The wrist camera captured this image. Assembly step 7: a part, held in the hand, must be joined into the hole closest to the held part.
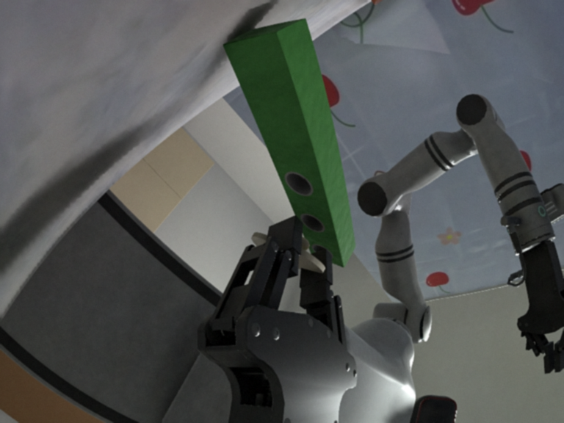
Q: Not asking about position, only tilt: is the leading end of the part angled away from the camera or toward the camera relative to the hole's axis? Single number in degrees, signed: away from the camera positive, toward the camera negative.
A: -4.2
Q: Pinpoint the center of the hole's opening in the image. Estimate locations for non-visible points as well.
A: [312, 223]
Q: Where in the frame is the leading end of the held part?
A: [302, 237]
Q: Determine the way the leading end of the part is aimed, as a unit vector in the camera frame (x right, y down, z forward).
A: [0.49, -0.79, 0.37]
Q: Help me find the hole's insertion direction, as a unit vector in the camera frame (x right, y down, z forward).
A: [0.54, -0.72, 0.43]
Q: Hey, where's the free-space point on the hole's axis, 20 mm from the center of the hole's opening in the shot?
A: [295, 248]
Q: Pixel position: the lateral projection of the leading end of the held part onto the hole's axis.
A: [302, 238]
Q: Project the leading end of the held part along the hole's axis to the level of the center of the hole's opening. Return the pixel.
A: [312, 223]
